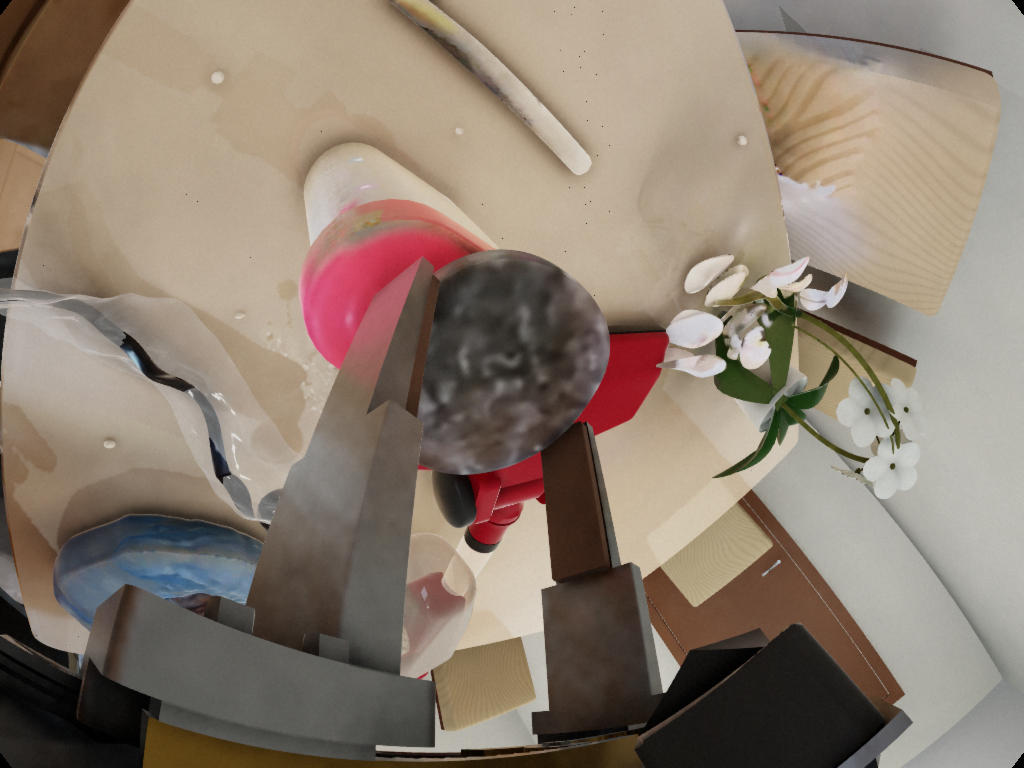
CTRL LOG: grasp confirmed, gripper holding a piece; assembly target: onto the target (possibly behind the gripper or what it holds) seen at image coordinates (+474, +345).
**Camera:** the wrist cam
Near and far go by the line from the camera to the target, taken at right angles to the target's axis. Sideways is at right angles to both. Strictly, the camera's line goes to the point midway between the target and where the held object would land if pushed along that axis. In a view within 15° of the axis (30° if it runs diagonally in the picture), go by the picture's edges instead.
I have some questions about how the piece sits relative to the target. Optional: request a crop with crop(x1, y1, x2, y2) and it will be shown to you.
crop(160, 90, 710, 640)
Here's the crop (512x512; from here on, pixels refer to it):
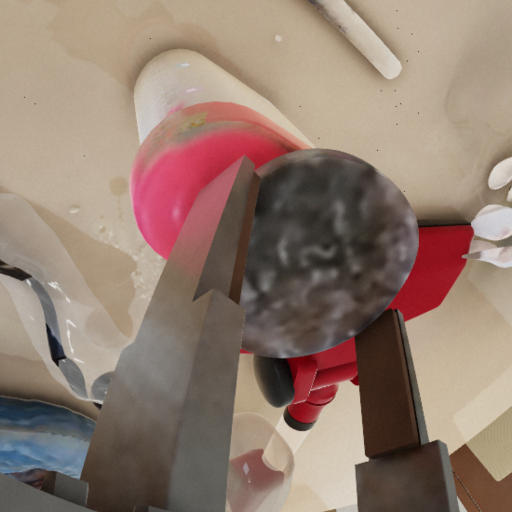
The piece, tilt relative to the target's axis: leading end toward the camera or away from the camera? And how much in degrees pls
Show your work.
If it were straight, the piece would be seen about 48° from end-on
It's seen about 33° from end-on
Its tail end leans 48 - 33 = 15° toward the camera, so its leading end points away from the camera
Answer: away, 15 degrees
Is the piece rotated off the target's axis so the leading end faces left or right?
right
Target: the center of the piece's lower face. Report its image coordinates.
(307, 259)
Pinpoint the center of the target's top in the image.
(292, 237)
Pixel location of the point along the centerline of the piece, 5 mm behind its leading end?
(312, 267)
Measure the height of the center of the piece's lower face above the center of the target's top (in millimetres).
10.9 mm
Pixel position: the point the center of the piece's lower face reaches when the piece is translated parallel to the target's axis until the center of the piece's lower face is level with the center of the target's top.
(293, 237)
